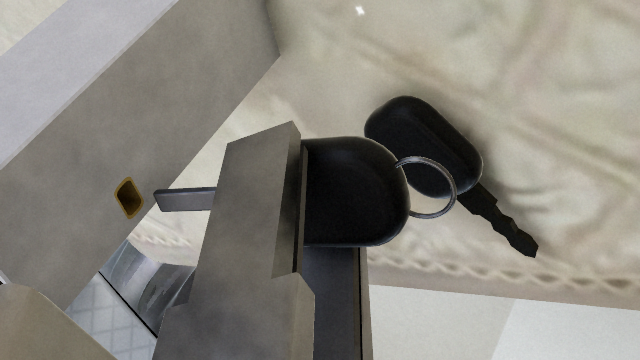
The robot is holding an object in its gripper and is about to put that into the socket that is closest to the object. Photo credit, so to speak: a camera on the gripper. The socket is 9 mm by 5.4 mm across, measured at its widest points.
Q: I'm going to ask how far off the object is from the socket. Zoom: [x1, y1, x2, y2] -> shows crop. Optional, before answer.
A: [90, 100, 240, 250]
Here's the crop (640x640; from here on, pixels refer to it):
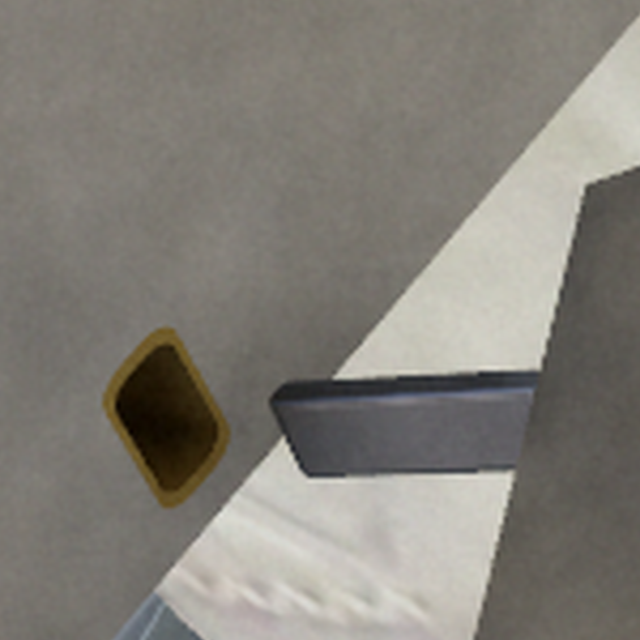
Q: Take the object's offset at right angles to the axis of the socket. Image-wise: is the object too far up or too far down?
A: Too far up
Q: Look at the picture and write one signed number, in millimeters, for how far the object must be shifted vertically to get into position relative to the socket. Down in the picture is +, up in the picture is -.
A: +1.5 mm
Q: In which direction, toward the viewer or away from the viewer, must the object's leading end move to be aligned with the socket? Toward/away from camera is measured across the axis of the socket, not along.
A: toward
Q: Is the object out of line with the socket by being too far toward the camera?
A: No
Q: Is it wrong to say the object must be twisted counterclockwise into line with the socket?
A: No
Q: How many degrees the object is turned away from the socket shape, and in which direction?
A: 13° clockwise
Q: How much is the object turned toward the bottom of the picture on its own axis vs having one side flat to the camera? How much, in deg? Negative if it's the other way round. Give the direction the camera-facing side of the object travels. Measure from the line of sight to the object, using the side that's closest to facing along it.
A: +32
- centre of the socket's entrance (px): (168, 418)
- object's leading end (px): (290, 430)
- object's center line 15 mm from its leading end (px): (497, 421)
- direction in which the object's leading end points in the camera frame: [-0.88, 0.05, 0.47]
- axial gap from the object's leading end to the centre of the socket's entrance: 4.3 mm
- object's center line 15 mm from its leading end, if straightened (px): (491, 494)
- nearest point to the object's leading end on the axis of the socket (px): (223, 436)
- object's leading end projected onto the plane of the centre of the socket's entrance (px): (236, 413)
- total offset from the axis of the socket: 5.7 mm
